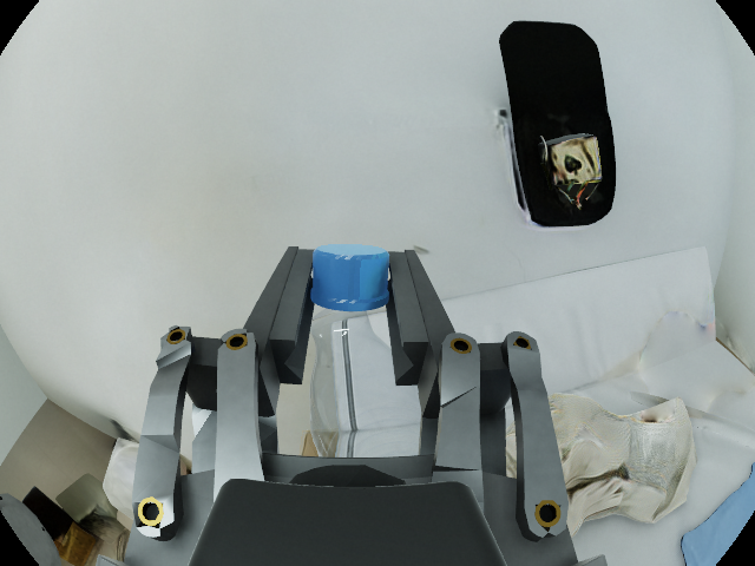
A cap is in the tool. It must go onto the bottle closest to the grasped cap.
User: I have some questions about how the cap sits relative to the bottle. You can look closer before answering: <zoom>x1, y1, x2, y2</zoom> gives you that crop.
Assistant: <zoom>240, 230, 400, 390</zoom>
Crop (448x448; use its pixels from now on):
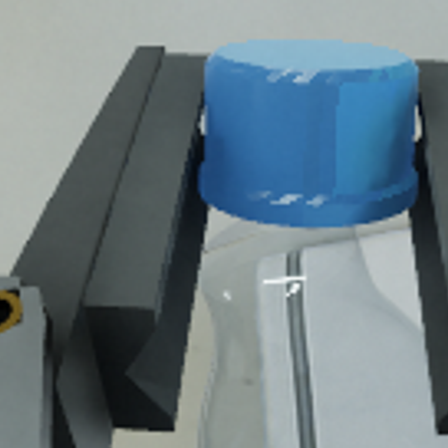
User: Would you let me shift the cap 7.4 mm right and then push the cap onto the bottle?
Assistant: Not yet. That move goes the wrong way. Swing the cap's top 16.8 deg left and 8.2 deg to the near side, pivoting on its leading end. Move the cap 7.4 mm left. Then push it straight on.
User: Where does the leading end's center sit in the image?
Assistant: (308, 189)
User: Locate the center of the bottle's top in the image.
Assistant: (275, 248)
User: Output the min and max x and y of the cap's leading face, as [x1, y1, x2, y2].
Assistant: [199, 159, 416, 228]
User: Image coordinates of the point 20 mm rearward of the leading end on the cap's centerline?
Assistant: (312, 58)
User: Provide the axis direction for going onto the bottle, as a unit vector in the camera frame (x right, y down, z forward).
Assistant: [0.20, 0.87, 0.45]
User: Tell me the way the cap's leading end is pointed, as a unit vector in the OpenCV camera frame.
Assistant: [-0.05, 0.96, 0.26]
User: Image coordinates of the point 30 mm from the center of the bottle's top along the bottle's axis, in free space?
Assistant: (220, 71)
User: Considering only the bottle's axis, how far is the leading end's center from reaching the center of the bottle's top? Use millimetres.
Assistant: 8.1 mm
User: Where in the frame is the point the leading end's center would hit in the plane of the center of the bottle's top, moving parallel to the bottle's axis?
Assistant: (320, 234)
